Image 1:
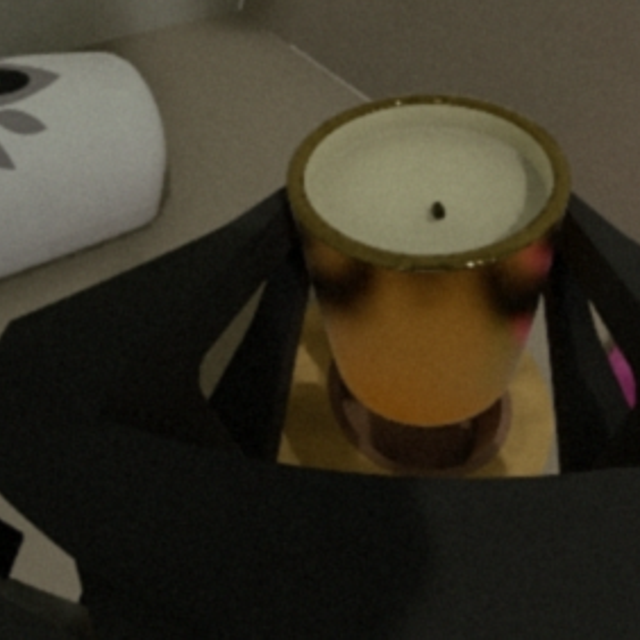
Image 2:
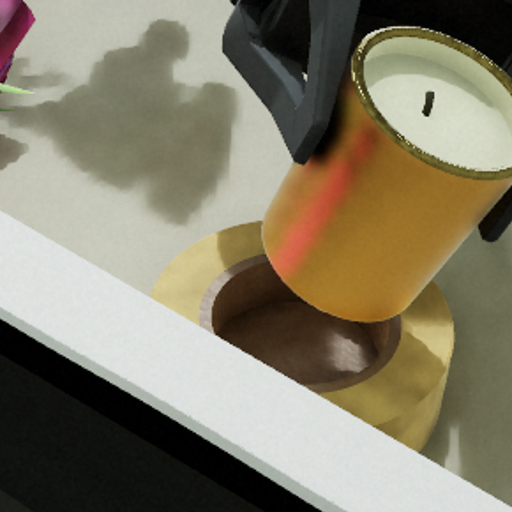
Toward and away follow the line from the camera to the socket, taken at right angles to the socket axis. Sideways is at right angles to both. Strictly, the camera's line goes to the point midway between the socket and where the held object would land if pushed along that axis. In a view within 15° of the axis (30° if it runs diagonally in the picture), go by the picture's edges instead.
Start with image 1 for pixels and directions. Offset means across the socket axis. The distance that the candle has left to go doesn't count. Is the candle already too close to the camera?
Yes
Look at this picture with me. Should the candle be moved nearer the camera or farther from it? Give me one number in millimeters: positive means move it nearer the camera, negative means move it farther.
-4.4 mm
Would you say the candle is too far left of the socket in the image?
Yes
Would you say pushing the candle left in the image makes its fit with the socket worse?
Yes
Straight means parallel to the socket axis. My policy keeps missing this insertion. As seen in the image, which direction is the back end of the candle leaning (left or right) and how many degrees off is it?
Left, 17.9 degrees
